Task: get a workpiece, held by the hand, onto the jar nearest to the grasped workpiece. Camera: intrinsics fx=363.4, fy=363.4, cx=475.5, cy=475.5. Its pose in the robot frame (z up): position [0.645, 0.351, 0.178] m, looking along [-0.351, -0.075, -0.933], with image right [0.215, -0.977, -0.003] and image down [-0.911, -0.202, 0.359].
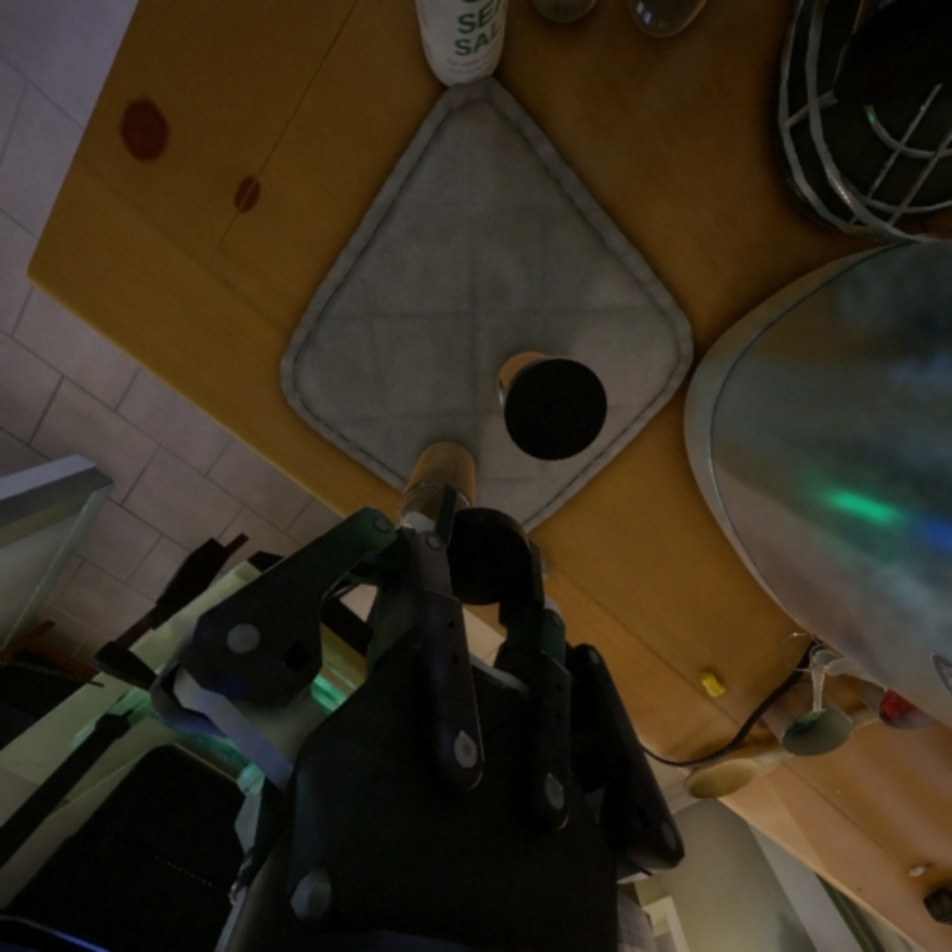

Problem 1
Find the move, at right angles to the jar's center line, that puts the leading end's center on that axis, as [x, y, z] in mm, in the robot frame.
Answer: [-4.4, 21.4, 0.0]
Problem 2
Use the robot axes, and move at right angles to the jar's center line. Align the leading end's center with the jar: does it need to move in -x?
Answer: yes
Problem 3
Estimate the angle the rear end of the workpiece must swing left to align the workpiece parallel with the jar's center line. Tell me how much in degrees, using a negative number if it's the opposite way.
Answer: 2
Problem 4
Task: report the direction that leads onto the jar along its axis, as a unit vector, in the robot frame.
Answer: [0.00, 0.00, -1.00]
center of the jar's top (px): (432, 529)
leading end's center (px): (478, 550)
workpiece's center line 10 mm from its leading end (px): (479, 565)
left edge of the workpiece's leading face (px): (428, 546)
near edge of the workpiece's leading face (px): (485, 507)
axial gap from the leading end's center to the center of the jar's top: 18 mm
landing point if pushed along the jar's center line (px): (478, 529)
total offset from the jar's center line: 22 mm
